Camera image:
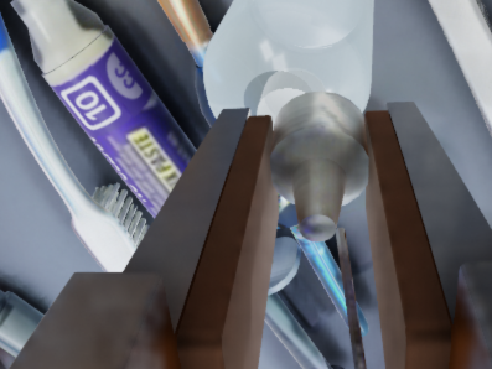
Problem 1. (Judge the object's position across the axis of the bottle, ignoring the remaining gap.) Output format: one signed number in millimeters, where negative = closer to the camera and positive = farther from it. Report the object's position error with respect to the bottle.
-0.7
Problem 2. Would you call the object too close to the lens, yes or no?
Yes
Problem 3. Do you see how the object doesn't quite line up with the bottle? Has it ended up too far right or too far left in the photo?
It's ended up too far right.
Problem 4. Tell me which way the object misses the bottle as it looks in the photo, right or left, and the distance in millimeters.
Right, 4.5 millimeters
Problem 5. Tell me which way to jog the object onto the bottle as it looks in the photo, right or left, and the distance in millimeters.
Left, 4.5 millimeters
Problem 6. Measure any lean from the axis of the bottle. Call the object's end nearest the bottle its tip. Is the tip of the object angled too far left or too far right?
Too far left
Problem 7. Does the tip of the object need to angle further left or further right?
Further right
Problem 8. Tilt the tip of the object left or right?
Right
